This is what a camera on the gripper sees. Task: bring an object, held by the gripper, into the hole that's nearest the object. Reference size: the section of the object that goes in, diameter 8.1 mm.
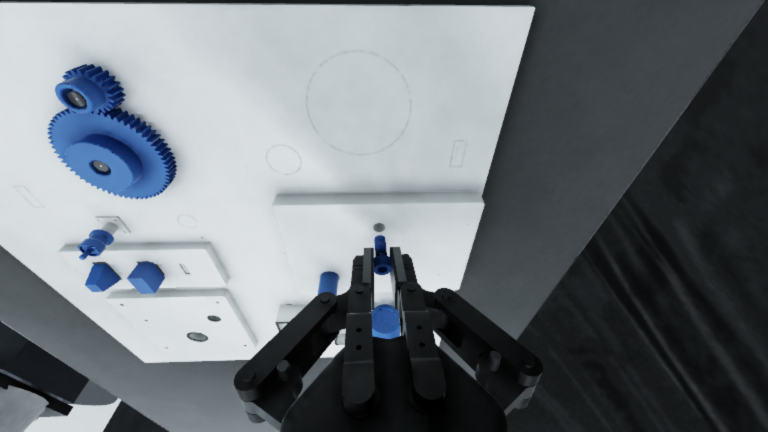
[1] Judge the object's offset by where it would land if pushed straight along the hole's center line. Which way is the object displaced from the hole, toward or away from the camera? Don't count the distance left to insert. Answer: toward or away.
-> away

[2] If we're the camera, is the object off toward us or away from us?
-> away from us

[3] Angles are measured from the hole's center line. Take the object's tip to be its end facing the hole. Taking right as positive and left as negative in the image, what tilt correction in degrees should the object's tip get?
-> 3°
